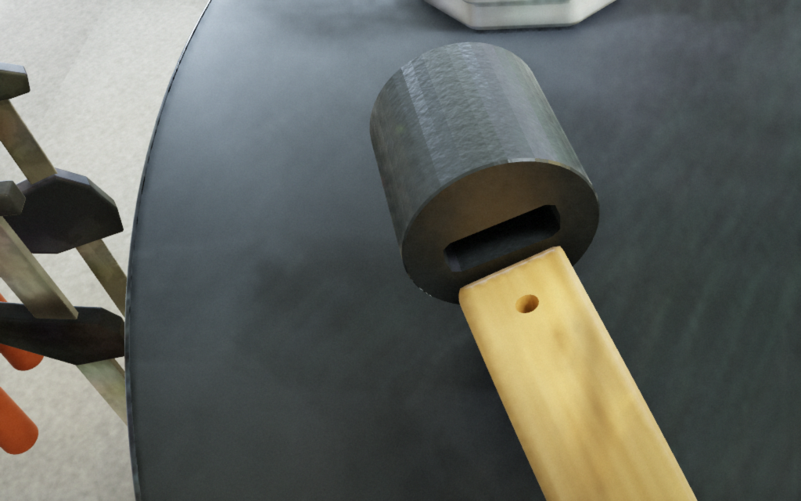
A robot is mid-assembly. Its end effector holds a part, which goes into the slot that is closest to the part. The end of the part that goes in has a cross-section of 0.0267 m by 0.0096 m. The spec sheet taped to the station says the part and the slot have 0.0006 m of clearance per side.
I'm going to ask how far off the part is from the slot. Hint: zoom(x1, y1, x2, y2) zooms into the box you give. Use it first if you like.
zoom(350, 91, 760, 501)
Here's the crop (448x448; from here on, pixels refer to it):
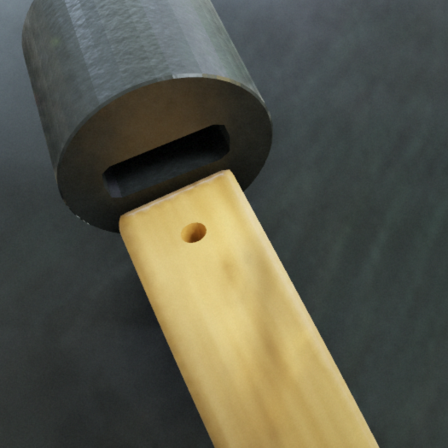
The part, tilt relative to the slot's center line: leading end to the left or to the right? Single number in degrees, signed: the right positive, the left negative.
-4
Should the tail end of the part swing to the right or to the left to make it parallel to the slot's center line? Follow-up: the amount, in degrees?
Left, 4°
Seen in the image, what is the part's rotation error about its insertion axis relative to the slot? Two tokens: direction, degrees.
clockwise 2
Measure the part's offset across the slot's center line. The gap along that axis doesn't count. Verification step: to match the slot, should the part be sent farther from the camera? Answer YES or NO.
NO
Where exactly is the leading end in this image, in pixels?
[174, 200]
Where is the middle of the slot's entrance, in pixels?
[166, 162]
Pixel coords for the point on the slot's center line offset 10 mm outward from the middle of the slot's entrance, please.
[180, 197]
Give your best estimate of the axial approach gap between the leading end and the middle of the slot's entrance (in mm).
3 mm
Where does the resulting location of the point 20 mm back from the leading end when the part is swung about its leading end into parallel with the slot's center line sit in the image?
[202, 274]
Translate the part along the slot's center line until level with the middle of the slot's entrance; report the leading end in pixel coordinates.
[170, 189]
